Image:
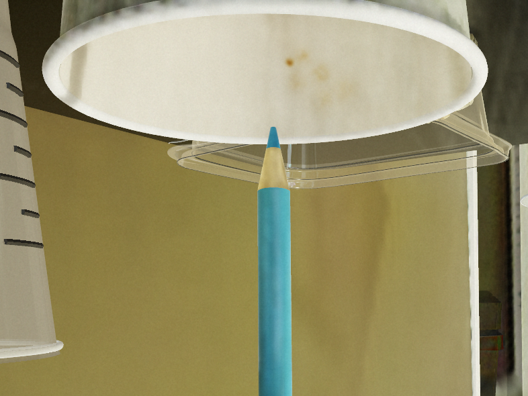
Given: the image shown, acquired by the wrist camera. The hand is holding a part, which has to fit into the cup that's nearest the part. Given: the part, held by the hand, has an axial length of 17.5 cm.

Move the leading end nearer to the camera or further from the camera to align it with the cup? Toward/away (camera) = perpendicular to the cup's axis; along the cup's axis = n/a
Nearer
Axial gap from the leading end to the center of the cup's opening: 5 mm
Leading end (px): (273, 126)
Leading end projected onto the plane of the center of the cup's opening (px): (272, 104)
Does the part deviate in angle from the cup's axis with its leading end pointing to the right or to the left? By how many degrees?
Right, 1°
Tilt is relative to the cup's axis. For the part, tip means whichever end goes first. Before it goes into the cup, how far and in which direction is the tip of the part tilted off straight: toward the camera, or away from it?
7° away from the camera
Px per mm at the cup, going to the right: 4.8
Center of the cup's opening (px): (269, 97)
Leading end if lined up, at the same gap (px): (270, 119)
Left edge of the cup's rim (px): (64, 97)
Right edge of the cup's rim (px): (467, 97)
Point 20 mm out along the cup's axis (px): (272, 193)
